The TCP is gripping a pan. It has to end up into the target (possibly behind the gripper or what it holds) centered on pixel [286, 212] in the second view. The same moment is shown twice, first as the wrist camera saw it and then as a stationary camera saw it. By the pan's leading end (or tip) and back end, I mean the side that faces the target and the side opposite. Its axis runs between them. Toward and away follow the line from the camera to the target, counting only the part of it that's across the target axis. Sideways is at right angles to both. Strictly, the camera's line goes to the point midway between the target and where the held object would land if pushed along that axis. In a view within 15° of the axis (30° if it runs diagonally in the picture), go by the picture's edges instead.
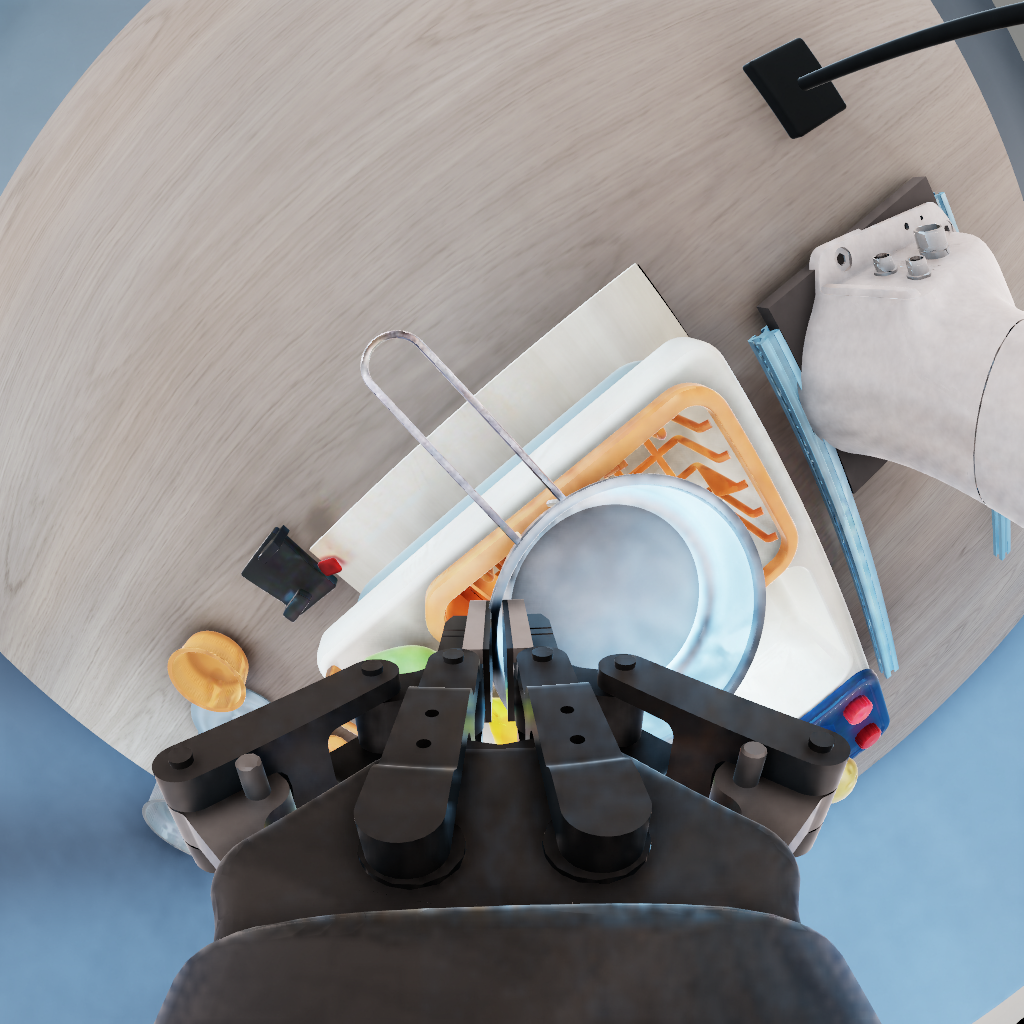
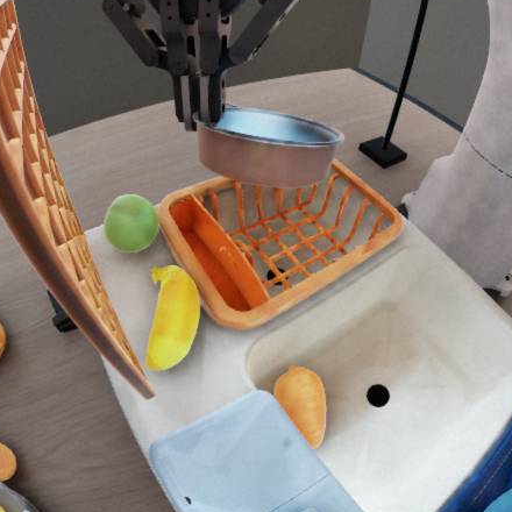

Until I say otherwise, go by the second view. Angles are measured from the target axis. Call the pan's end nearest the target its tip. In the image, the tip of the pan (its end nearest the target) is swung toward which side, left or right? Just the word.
left
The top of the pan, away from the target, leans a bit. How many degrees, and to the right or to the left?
3° to the right
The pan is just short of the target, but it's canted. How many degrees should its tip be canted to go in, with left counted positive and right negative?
-3°
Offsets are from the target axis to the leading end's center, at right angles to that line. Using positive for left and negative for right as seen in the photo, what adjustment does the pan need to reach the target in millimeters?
-20 mm
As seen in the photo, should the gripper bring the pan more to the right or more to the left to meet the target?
It should bring it more to the right.
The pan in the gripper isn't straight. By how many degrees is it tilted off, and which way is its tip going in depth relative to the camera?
19°, tip toward the camera
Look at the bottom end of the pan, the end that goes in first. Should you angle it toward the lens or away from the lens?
away
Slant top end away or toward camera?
toward
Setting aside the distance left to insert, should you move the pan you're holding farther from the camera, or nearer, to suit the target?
Nearer
